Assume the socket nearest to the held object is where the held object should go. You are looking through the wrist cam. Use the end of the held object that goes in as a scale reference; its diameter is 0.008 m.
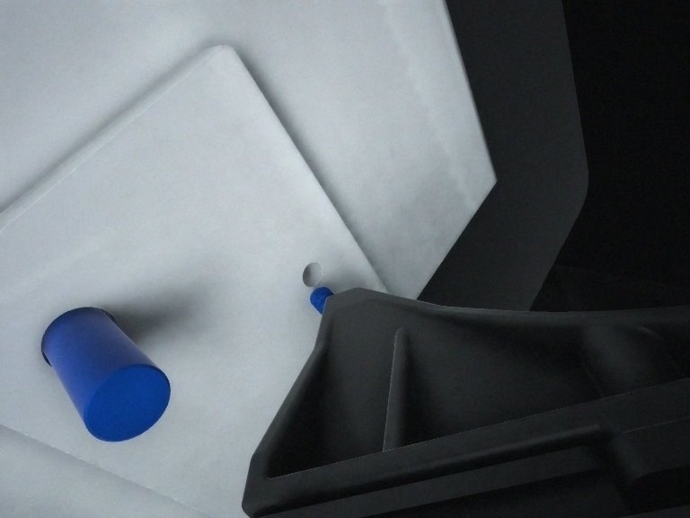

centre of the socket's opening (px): (312, 274)
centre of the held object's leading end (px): (320, 296)
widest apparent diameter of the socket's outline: 25 px
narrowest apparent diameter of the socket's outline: 18 px
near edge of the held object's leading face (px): (311, 292)
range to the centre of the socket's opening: 15.8 cm
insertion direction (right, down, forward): [-0.68, -0.21, 0.70]
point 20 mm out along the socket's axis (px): (351, 289)
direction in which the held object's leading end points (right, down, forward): [-0.46, -0.36, 0.81]
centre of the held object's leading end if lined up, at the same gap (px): (320, 277)
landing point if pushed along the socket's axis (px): (312, 293)
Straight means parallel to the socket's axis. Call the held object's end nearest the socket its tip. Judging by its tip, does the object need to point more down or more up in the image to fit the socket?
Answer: down
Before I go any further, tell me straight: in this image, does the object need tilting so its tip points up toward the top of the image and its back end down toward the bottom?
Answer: No
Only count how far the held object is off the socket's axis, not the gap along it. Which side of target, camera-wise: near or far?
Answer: Far.
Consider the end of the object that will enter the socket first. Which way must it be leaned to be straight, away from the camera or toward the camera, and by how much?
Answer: Toward the camera, 11°
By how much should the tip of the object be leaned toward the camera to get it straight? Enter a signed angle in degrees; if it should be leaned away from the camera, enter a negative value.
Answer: 11°
